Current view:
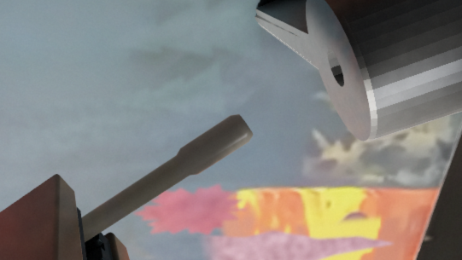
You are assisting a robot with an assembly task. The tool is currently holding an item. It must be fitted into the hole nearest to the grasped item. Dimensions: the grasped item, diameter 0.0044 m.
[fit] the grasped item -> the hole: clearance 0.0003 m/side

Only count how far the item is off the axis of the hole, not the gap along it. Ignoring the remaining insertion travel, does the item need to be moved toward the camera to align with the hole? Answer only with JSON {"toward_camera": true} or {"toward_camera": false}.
{"toward_camera": true}
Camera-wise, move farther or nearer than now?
Nearer
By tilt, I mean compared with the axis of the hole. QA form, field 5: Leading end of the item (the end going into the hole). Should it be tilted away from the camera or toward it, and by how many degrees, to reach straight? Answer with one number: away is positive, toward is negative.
-2°
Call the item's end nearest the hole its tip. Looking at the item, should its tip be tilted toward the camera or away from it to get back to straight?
toward
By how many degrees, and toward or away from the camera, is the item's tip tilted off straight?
2 degrees, away from the camera.
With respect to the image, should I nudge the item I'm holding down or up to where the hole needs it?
up
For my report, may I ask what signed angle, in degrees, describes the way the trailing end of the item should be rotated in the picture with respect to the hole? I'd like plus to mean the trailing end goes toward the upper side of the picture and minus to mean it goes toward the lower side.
+14°
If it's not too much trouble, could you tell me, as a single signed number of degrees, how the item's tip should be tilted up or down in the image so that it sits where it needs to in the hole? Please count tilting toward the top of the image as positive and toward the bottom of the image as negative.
-14°
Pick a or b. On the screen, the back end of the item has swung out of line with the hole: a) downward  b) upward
a
